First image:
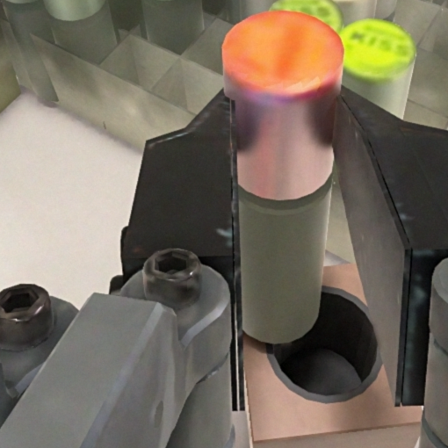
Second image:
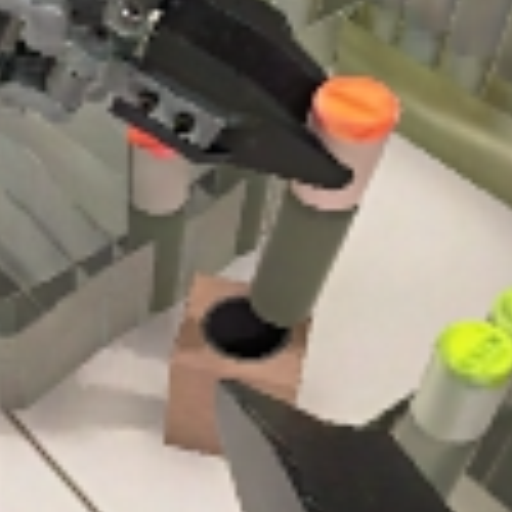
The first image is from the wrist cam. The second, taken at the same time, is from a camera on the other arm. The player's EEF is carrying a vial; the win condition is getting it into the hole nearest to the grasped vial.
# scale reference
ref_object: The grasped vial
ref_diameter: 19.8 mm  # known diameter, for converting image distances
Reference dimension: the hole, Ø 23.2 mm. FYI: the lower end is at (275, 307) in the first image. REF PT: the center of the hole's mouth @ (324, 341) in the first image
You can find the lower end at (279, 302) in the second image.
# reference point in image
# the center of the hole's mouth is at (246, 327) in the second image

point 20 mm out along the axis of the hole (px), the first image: (329, 302)
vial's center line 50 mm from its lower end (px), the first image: (279, 160)
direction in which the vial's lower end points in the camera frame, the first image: [0.02, 0.75, 0.66]
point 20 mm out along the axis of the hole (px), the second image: (253, 283)
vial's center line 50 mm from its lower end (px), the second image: (326, 184)
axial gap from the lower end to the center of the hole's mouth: 3 mm
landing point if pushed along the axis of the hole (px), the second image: (278, 308)
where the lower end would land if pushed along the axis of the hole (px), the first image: (275, 311)
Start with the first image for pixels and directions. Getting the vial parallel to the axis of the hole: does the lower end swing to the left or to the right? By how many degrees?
right, 0.1°
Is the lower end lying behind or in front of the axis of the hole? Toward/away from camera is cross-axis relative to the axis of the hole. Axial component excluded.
behind
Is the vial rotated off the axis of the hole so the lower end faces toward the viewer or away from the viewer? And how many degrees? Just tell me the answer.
toward, 6.5°
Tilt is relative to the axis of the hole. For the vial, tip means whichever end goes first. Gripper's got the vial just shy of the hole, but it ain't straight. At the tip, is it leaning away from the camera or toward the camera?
Toward
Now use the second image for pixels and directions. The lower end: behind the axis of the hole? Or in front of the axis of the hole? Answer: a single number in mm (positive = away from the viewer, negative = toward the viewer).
10
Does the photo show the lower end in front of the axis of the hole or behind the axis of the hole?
behind
